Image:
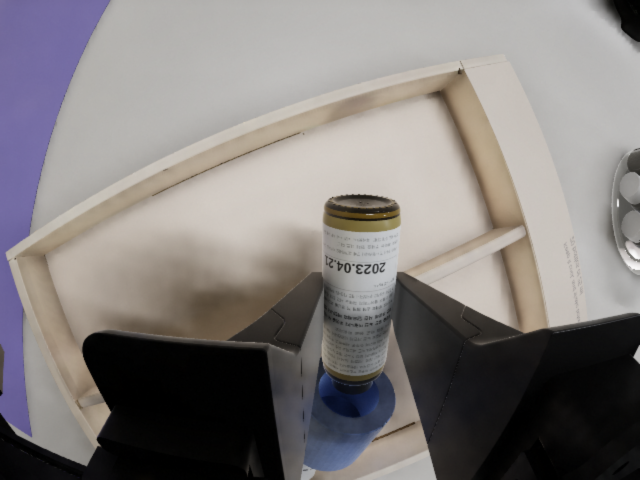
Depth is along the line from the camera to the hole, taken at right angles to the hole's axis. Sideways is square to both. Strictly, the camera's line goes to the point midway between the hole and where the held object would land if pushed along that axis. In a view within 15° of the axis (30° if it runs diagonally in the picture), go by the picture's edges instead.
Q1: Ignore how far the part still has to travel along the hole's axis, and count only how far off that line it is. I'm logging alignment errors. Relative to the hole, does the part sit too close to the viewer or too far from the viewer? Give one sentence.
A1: It sits too far from the viewer.

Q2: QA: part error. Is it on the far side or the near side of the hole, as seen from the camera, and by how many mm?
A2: Far side, 2.5 mm

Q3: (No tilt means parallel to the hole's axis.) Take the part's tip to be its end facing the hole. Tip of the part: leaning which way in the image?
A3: Right

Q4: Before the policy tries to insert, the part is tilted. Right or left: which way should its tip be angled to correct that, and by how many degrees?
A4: Left, 15.7 degrees

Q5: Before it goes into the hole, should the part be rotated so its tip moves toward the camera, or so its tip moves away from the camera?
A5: It should be rotated so its tip moves away from the camera.

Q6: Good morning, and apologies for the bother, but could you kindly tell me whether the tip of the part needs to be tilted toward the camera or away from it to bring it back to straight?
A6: Away
